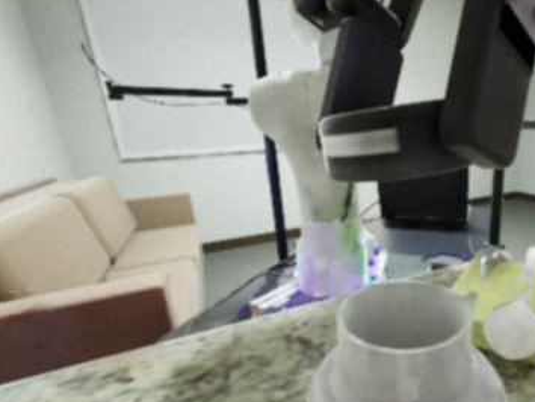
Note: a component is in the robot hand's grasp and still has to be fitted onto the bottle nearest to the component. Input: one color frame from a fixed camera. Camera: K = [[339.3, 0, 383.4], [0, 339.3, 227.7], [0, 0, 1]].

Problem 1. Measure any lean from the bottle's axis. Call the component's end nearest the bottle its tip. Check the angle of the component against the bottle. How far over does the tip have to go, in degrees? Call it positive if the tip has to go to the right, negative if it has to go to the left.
-6°
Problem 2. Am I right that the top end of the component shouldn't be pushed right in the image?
No
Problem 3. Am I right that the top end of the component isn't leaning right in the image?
Yes
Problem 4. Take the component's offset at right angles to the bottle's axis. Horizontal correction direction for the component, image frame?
left
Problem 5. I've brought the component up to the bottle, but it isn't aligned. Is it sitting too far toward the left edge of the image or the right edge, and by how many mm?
The right edge, 1 mm
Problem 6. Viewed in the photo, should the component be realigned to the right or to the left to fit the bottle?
Left
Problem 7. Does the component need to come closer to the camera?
Yes.
